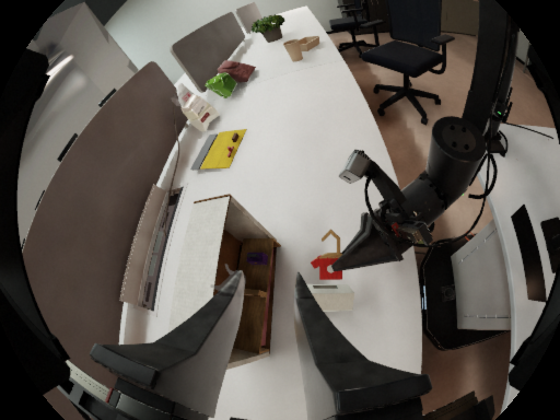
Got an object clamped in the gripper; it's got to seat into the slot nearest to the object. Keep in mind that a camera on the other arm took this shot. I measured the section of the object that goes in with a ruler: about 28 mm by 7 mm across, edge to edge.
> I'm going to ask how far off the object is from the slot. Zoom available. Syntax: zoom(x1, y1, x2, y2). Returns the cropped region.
zoom(260, 190, 370, 300)
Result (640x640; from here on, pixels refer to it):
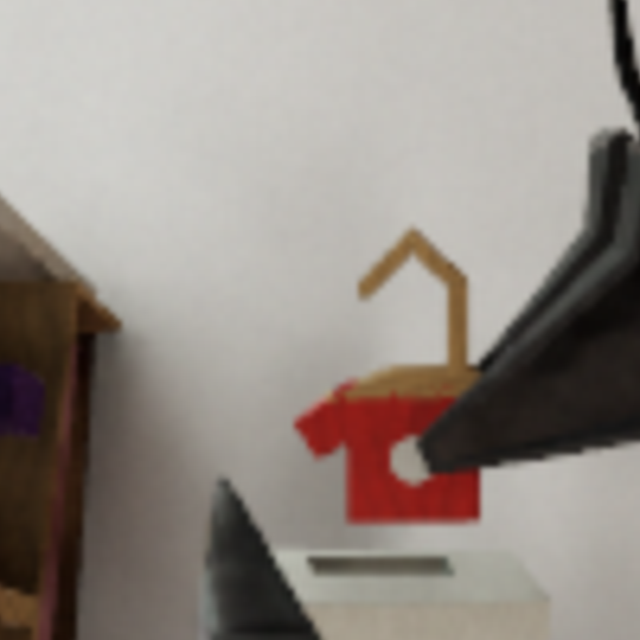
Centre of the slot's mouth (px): (380, 565)
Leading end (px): (413, 518)
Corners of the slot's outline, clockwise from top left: (306, 556), (445, 556), (455, 573), (312, 573)
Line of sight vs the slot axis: 69°
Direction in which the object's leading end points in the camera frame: [0.04, 1.00, -0.01]
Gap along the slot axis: 13.8 mm
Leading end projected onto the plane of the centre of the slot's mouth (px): (406, 578)
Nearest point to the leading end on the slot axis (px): (386, 507)

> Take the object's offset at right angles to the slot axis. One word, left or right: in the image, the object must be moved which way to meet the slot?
left

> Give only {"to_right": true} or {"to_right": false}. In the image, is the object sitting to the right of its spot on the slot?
{"to_right": true}

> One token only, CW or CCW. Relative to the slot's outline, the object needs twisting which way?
CCW

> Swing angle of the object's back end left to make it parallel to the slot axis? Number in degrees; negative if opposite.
-5

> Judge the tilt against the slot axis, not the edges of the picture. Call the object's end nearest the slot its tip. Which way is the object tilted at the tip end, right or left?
Right

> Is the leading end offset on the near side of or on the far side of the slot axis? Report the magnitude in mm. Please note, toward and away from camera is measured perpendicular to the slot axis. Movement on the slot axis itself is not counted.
Can't tell exactly from this view: probably between 14.0 mm to the near side and 4.0 mm to the far side. A closer look or another angle would help.
